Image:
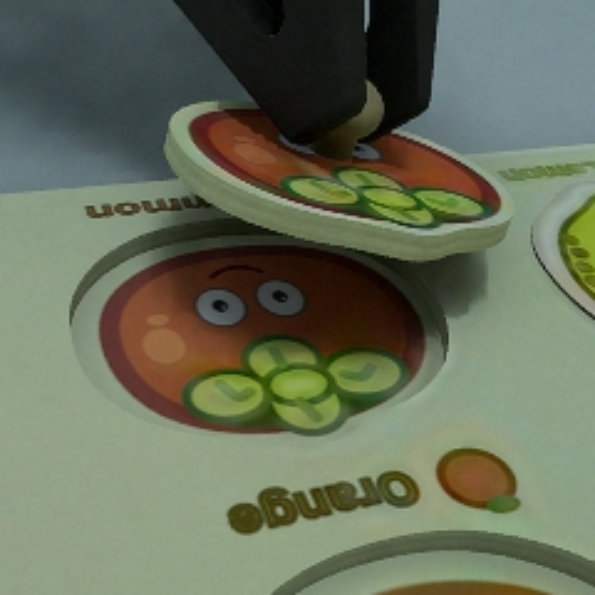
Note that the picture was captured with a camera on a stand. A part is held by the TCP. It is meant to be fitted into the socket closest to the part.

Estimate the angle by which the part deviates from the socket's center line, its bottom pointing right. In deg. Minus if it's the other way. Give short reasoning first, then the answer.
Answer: Bottom at (340, 182)
10 mm back along its center line: (358, 120)
If it were straight, that would be at (350, 123)
The difference has a component of 8.1 px right
At about 6.9 px/mm, that's 8.1 / 6.9 = 1.2 mm
Its rear end leans asin(1.2 / 10) = 7° that way, so its bottom points left
So: -7
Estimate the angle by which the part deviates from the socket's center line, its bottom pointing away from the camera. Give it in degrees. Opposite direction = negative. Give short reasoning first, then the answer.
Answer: If it were straight, the part would be seen about 59° from end-on
It's seen about 71° from end-on
Its rear end leans 71 - 59 = 12° away from the camera, so its bottom points towards the camera
So: -12
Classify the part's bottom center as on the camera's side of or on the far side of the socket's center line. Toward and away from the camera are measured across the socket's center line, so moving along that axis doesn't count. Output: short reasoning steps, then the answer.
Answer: Bottom at (340, 182), socket at (262, 309)
Gap along the axis ≈ 13.9 mm
Pushed straight in, it lands at (327, 255)
Its miss has a component of 63.1 px away from the camera
Scale that way ≈ 4.05 px/mm
Offset = 63.1 / 4.05 = 15.6 mm
So: far side
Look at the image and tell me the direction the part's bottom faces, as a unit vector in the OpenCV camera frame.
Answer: [-0.24, 0.90, 0.36]
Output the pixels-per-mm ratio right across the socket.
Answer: 6.9
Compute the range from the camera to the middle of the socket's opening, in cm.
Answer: 12.7 cm
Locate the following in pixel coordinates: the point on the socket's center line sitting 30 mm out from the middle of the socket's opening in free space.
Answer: (286, 126)
